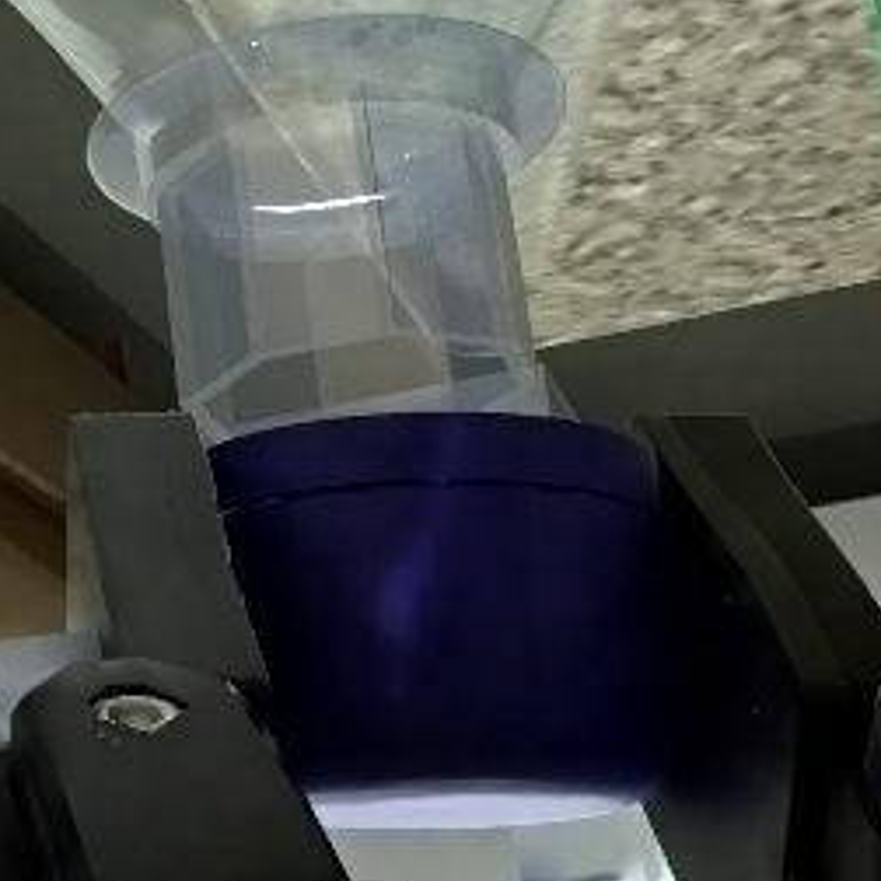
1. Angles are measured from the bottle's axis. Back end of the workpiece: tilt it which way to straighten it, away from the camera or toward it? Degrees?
Toward the camera, 5°

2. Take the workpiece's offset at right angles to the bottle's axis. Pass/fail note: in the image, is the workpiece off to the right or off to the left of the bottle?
Off to the right

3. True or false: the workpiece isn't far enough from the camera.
True

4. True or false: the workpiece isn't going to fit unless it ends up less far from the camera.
False

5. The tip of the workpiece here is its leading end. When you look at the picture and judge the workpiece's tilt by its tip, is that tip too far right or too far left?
The tip is too far right.

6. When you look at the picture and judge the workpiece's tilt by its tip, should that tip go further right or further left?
The tip should go further left.
